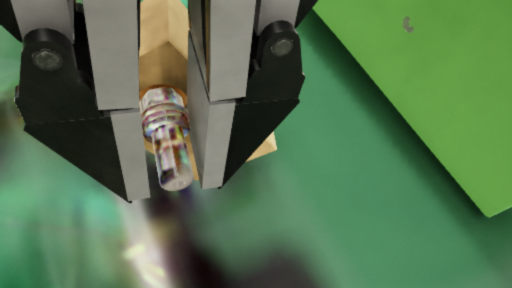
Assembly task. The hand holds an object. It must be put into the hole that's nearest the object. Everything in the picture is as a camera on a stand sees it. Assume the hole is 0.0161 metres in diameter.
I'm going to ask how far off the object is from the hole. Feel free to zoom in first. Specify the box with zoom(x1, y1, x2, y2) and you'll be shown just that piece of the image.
zoom(60, 0, 260, 200)
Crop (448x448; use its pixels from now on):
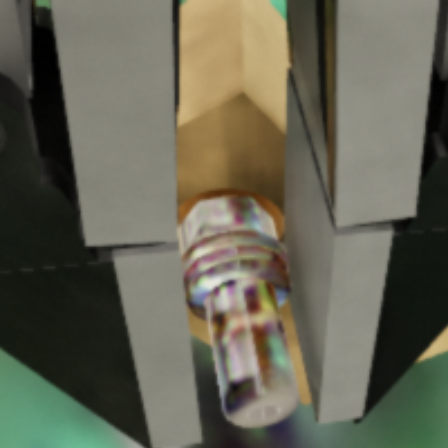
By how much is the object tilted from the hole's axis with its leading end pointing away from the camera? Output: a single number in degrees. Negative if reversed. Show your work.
If it were straight, the object would be seen about 50° from end-on
It's seen about 52° from end-on
Its rear end leans 52 - 50 = 2° further from the camera, so its leading end points nearer to the camera
Final answer: -2
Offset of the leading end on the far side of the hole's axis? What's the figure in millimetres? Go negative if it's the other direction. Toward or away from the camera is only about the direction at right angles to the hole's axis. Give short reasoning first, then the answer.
Leading end at x=224, y=220, hole at x=230, y=225
Gap along the axis ≈ 3.5 mm
Pushed straight in, it lands at x=224, y=202
Its miss has a component of 22.8 px nearer to the camera
Scale that way ≈ 4.45 px/mm
Offset = 22.8 / 4.45 = 5.1 mm
Final answer: -5.1
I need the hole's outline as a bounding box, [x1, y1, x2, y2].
[173, 188, 285, 258]
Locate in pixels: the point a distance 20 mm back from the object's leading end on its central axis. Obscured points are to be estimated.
x=249, y=339
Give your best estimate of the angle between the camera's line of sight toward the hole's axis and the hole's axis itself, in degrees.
50
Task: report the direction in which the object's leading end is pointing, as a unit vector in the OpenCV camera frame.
[-0.28, -0.84, 0.47]
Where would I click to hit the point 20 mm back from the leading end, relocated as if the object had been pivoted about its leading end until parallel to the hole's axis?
x=224, y=337
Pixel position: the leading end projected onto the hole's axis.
x=230, y=243
